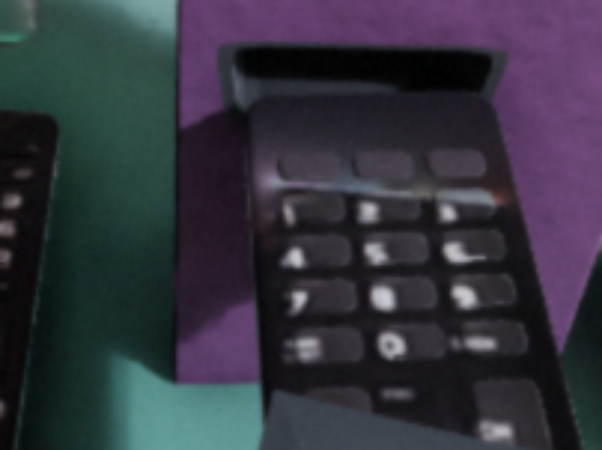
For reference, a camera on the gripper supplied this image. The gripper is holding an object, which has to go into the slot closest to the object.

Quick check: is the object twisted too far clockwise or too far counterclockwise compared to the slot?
counterclockwise
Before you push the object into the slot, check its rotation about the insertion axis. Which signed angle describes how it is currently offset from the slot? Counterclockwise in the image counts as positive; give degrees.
+1.5°
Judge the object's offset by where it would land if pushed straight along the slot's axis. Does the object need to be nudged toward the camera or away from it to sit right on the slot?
Toward it
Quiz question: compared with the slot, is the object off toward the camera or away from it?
Away from it
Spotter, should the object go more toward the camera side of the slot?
Yes
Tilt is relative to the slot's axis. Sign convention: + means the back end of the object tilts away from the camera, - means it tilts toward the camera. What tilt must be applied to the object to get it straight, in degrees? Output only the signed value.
-3.1
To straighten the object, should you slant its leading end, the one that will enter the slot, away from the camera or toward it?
away
